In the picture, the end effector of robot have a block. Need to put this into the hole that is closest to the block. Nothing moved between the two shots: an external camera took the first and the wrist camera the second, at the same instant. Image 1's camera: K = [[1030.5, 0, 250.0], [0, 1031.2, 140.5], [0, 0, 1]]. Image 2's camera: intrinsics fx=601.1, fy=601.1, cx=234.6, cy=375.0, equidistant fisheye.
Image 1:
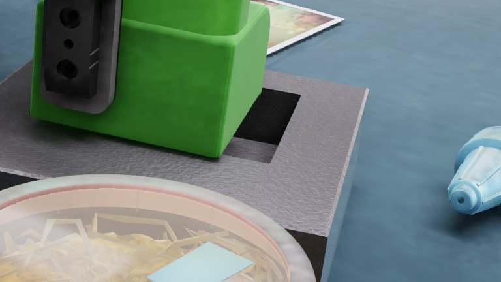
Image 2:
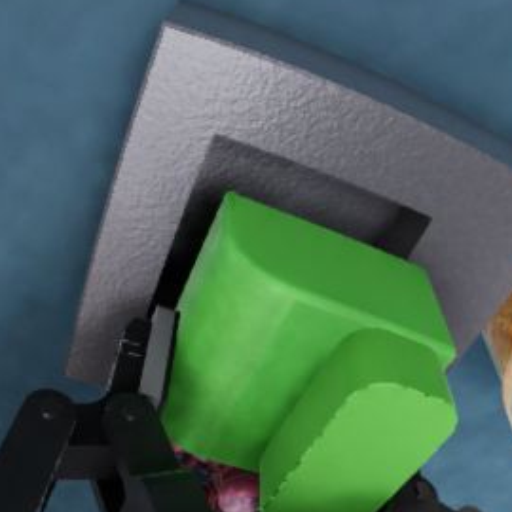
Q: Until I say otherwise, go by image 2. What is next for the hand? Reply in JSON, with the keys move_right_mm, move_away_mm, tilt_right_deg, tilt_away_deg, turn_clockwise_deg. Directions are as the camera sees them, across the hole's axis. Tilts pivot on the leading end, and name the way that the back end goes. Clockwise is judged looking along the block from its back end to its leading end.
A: {"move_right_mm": -0.2, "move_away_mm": -15.2, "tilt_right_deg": 0, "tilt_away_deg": 1, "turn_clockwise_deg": -1}

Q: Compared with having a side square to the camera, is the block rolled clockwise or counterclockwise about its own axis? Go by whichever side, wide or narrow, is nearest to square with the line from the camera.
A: clockwise

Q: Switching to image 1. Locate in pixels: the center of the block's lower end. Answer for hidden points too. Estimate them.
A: [152, 105]

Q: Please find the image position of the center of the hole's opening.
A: [195, 109]

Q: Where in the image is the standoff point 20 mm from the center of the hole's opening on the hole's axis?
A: [200, 54]

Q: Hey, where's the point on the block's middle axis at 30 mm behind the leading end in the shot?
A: [161, 20]

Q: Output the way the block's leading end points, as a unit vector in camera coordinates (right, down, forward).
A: [-0.14, 0.91, 0.39]

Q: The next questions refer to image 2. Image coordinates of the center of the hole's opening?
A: [282, 268]

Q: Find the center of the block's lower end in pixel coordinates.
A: [286, 312]

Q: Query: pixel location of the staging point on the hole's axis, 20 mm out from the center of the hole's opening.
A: [285, 311]

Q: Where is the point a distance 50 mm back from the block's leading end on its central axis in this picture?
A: [293, 437]

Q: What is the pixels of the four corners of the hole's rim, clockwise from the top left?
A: [214, 132], [433, 218], [331, 373], [144, 318]

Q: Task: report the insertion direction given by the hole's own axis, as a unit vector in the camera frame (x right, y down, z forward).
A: [0.02, -0.70, 0.72]

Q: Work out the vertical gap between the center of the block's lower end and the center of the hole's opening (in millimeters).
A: 1.5 mm

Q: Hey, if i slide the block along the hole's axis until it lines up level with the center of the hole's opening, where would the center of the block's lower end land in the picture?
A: [286, 309]

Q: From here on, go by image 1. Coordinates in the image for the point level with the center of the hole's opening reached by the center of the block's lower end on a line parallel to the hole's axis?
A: [151, 109]

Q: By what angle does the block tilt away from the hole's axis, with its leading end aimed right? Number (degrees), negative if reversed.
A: -1
